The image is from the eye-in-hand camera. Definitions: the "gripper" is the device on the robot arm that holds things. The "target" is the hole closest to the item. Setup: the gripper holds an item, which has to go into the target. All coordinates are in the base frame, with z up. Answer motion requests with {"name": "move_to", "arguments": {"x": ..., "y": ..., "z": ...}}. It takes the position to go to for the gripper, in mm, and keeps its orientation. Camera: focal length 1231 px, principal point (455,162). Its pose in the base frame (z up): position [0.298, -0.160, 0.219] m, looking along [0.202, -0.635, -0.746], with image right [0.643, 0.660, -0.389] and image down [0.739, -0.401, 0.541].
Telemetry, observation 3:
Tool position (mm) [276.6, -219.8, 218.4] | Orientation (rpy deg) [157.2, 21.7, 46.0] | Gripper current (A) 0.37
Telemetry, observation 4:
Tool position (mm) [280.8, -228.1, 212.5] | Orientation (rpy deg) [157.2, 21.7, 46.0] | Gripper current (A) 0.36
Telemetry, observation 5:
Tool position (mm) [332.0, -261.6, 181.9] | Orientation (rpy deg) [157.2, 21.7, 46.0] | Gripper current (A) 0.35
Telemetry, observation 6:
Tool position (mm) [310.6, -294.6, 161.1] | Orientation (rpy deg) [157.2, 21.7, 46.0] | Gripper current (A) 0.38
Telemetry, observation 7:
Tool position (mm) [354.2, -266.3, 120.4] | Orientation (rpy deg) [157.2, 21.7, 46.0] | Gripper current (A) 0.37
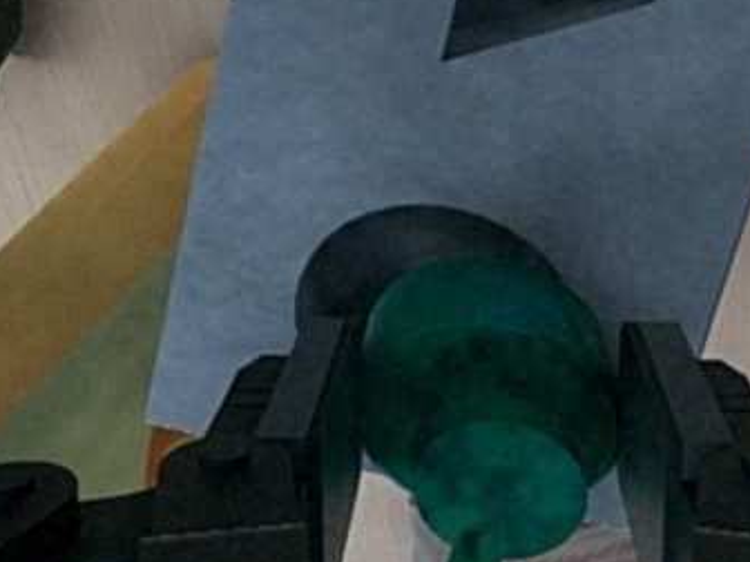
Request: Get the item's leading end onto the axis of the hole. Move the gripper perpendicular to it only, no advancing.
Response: {"name": "move_to", "arguments": {"x": 345.8, "y": -268.4, "z": 121.6}}
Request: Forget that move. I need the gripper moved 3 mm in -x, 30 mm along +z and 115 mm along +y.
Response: {"name": "move_to", "arguments": {"x": 351.2, "y": -151.3, "z": 150.4}}
